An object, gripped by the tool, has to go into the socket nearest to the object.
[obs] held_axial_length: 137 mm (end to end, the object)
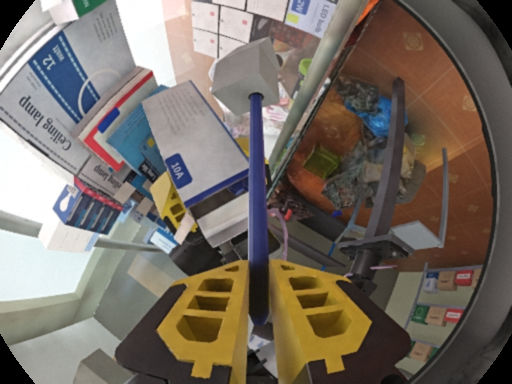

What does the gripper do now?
Tilt the object's tail end 6° further from the camera, pivoting on its leading end. Then slide it straight in.
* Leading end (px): [255, 98]
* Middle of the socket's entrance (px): [256, 97]
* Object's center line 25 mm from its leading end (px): [256, 124]
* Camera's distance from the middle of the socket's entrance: 14.6 cm
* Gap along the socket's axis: 0.8 mm
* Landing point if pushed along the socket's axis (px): [255, 97]
